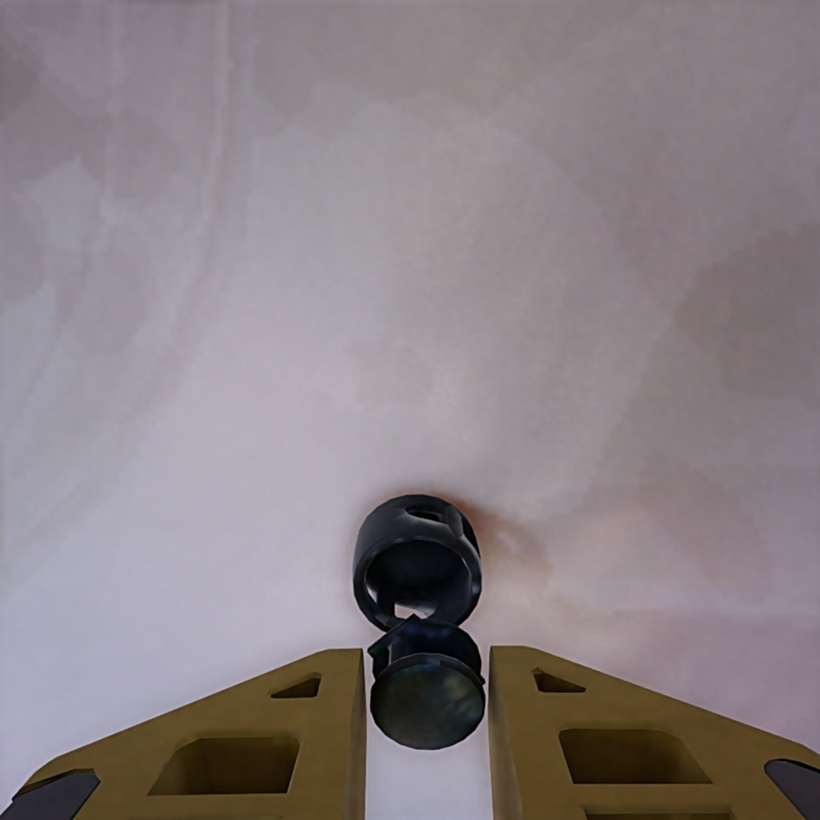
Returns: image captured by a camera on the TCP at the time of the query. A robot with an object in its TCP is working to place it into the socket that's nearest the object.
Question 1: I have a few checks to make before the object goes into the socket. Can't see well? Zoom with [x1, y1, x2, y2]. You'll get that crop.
[320, 410, 590, 680]
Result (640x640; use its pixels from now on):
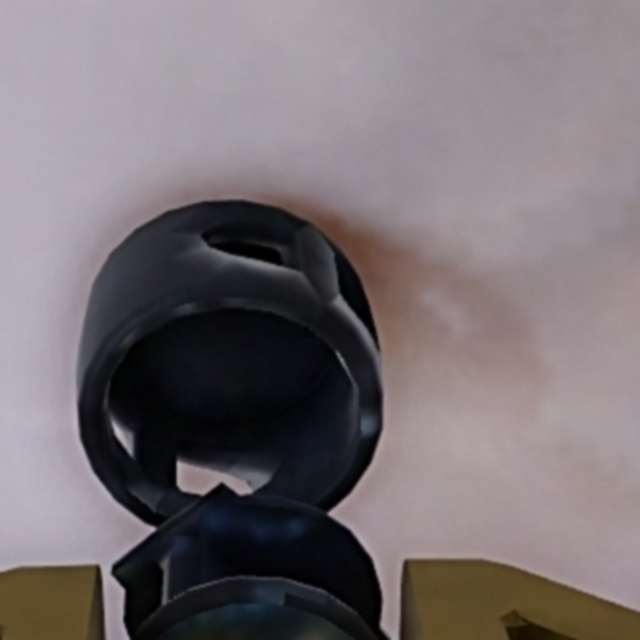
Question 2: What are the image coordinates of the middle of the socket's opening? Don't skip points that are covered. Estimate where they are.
(231, 422)
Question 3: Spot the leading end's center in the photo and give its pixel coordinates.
(252, 598)
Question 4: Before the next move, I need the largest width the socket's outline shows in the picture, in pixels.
254 px
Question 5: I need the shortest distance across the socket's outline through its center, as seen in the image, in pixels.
215 px
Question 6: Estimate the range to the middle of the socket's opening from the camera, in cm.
9.9 cm
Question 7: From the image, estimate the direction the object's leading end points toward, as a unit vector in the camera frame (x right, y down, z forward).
[0.00, -0.38, 0.93]
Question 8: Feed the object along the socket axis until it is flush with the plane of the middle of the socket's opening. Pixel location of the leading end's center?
(249, 536)
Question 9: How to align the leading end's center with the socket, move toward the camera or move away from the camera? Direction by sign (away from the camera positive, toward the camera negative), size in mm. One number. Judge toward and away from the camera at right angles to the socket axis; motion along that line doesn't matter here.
-7.2
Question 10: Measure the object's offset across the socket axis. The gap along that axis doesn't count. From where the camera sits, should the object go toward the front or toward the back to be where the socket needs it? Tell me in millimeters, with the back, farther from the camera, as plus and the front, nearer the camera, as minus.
-7.2 mm
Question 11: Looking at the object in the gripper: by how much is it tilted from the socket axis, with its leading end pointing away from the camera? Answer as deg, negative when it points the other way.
-2
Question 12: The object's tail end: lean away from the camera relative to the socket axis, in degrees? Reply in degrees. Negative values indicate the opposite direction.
2
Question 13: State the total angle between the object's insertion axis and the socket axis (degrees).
2°
